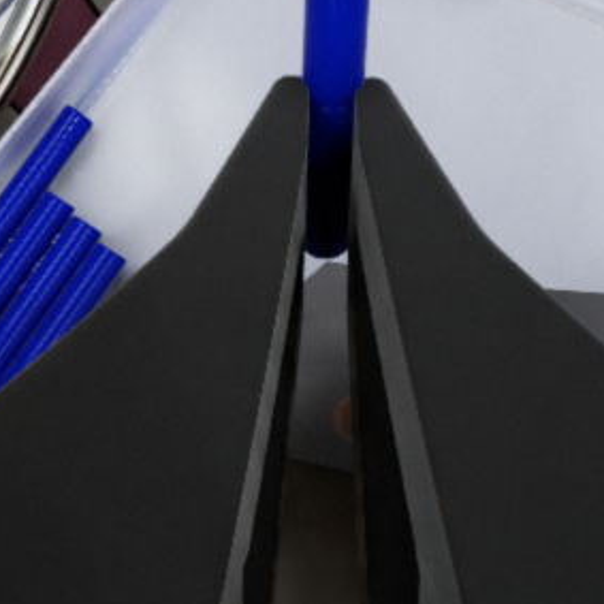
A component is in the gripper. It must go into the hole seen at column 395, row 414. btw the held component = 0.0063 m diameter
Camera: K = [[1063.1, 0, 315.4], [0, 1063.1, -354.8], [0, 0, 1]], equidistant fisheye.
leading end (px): (324, 245)
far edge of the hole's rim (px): (392, 386)
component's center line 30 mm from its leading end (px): (336, 20)
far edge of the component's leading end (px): (325, 228)
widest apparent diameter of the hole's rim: 113 px
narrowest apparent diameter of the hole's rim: 59 px
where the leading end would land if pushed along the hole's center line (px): (334, 385)
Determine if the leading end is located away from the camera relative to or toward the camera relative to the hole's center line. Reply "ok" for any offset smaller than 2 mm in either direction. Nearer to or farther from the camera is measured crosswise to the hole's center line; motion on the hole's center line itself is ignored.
away
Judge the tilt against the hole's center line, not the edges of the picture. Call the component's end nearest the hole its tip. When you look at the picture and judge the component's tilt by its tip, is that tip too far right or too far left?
The tip is too far left.
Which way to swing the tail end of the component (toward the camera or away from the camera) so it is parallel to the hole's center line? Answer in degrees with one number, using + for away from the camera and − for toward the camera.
+18
